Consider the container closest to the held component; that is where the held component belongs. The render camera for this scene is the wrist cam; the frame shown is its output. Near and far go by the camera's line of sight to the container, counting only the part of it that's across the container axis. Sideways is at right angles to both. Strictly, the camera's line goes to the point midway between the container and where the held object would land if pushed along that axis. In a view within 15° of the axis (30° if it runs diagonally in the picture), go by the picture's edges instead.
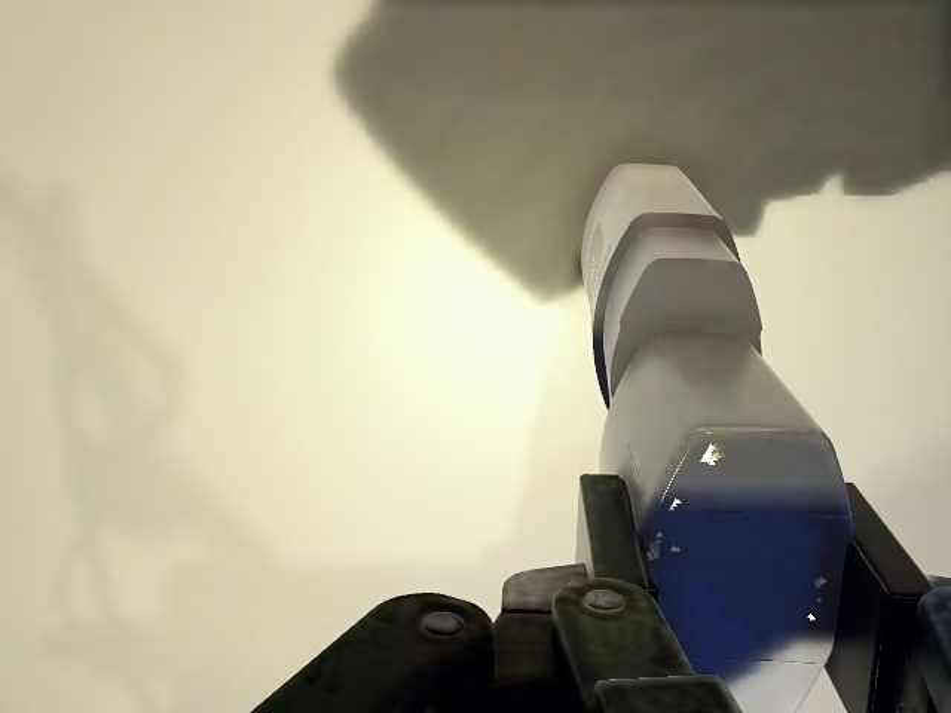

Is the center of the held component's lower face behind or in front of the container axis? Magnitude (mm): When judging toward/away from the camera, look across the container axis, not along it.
behind, 13.9 mm

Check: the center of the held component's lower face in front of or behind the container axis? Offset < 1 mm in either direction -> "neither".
behind

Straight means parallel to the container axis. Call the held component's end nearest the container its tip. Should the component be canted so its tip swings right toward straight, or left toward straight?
Right

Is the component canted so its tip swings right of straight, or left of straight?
Left

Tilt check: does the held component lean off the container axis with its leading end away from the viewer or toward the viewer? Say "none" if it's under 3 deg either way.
none

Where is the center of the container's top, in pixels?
(685, 374)

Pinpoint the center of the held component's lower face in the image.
(684, 458)

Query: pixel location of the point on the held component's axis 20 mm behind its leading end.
(706, 508)

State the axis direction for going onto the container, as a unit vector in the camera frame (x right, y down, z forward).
[0.06, -0.30, 0.95]

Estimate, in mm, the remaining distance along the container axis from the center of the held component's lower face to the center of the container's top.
1.9 mm

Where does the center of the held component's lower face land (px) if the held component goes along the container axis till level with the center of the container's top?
(683, 453)

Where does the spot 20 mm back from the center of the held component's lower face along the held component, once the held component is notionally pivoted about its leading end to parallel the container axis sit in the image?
(700, 508)
